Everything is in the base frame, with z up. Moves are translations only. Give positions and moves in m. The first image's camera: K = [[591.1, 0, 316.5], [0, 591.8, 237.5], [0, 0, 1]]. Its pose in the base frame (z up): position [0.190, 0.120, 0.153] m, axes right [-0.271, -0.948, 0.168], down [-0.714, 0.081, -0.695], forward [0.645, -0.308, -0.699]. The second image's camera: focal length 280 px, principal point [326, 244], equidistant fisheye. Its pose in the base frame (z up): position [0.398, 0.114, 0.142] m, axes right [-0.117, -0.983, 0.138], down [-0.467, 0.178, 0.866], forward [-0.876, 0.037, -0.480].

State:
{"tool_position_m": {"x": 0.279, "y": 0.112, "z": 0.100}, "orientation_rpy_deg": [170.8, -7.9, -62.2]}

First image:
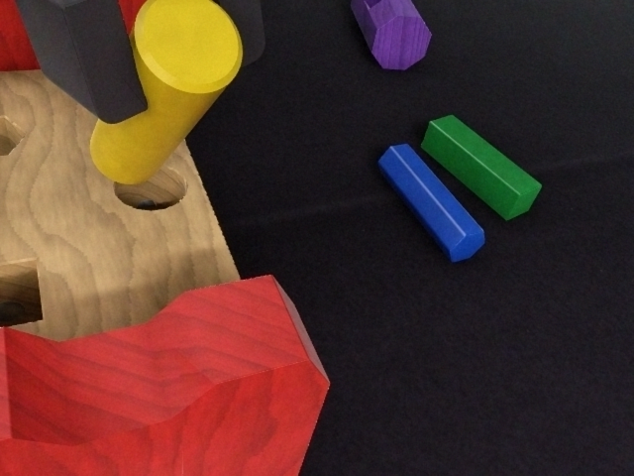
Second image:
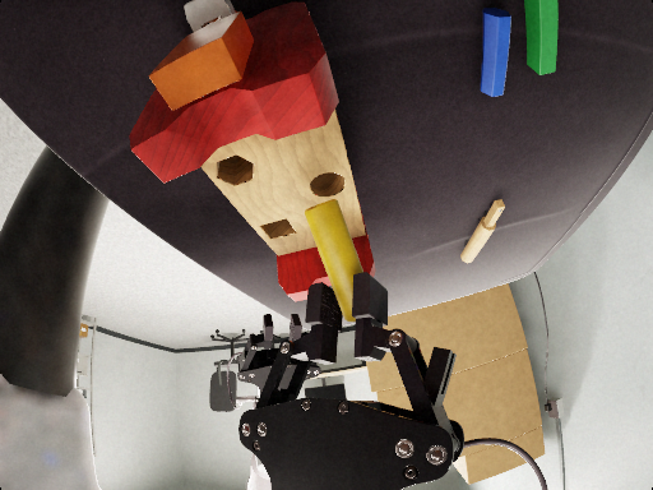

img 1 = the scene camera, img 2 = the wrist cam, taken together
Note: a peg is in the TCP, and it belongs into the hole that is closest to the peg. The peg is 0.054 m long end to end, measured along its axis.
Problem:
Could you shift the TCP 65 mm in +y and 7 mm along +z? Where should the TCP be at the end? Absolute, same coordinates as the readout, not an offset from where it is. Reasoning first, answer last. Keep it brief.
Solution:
Now at {"x": 0.279, "y": 0.112, "z": 0.100}
Move by {"x": 0.000, "y": 0.065, "z": 0.007}
x: 0.279 + 0.000 = 0.279
y: 0.112 + 0.065 = 0.177
z: 0.100 + 0.007 = 0.107
So: {"x": 0.279, "y": 0.177, "z": 0.107}
